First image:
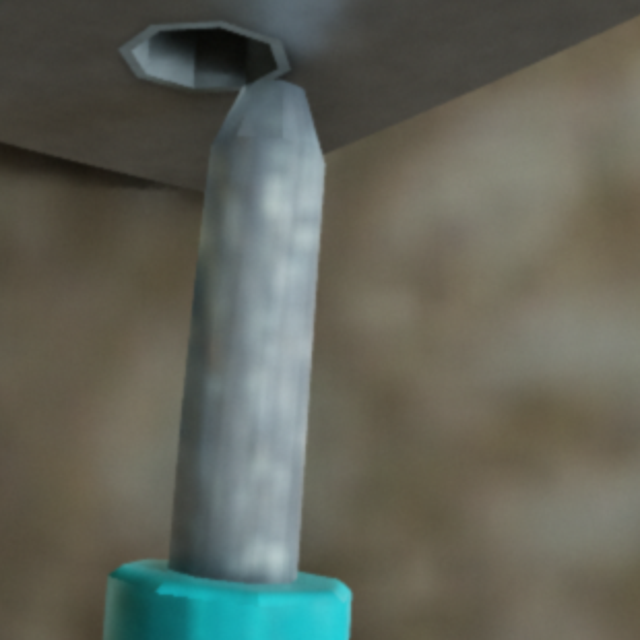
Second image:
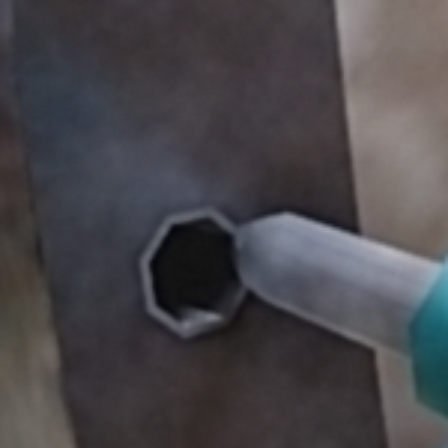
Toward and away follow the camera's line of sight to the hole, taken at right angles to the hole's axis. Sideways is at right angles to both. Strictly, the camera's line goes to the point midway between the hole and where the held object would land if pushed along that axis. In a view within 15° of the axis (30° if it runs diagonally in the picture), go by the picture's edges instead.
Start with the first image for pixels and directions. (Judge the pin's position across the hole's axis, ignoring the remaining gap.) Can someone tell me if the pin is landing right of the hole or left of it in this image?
It's landing right of it.
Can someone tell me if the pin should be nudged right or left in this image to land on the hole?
It should be nudged left.
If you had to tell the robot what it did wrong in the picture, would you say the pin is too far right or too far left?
I'd say it's too far right.
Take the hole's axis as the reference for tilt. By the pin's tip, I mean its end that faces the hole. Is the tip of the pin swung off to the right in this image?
Yes.
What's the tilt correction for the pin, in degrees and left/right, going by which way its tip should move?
5° left
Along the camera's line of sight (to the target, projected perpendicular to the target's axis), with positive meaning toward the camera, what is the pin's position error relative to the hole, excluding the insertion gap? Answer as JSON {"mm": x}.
{"mm": -2}
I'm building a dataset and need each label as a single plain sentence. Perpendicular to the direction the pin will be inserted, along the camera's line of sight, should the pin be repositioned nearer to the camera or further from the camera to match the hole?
It should be repositioned nearer to the camera.
